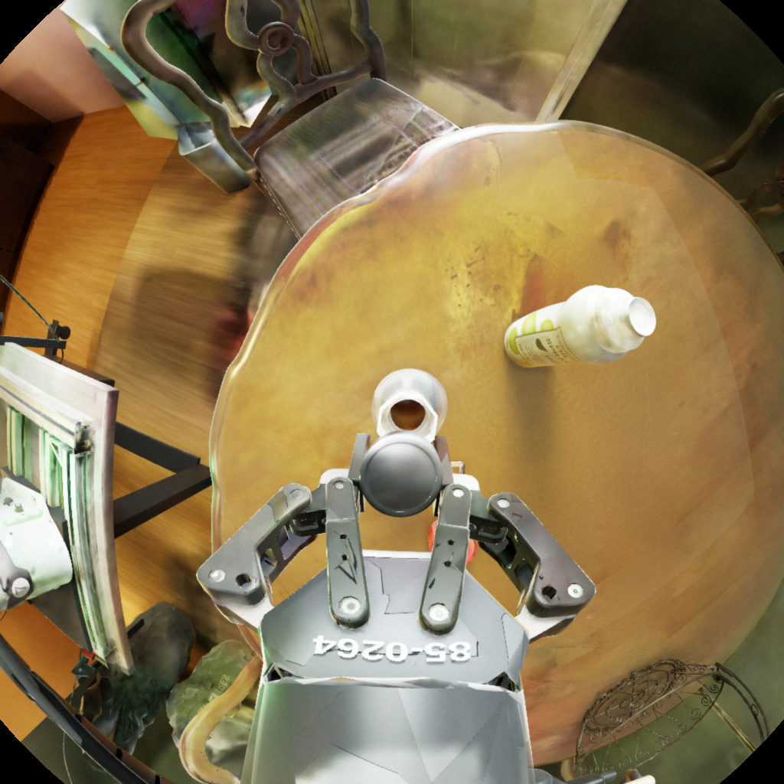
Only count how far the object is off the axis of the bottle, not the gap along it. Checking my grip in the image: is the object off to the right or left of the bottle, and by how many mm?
Left, 2 mm
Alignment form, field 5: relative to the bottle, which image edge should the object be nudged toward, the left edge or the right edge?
Right edge
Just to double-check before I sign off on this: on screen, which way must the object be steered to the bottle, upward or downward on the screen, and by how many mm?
Upward, 19 mm
